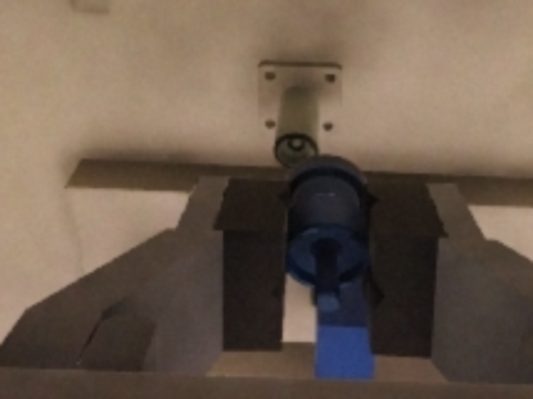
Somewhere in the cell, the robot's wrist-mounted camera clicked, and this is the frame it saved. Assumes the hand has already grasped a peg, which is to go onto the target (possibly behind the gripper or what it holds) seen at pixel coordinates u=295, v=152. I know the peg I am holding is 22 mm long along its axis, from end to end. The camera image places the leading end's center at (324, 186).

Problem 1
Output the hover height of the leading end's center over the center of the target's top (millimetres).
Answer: 6.5 mm
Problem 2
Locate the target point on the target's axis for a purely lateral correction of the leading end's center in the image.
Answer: (293, 179)
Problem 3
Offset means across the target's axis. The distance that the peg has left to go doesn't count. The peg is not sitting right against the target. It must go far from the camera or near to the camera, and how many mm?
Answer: Near to the camera, by 1.3 mm.
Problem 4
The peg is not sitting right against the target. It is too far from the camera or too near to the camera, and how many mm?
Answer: Too far from the camera, by 1.3 mm.
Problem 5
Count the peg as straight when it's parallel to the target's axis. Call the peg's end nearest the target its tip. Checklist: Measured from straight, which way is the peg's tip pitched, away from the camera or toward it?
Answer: The tip is pitched 4° away from the camera.
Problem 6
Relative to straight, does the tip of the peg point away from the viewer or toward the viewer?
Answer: away
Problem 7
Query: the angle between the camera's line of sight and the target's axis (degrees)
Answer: 43 degrees
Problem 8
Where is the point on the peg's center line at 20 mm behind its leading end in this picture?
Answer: (327, 289)
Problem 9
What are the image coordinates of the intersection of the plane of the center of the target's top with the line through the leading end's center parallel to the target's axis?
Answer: (324, 159)
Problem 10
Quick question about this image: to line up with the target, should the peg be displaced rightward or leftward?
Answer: It should be displaced leftward.
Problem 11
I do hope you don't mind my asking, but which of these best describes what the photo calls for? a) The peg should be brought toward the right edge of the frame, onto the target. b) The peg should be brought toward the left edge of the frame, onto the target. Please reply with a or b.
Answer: b
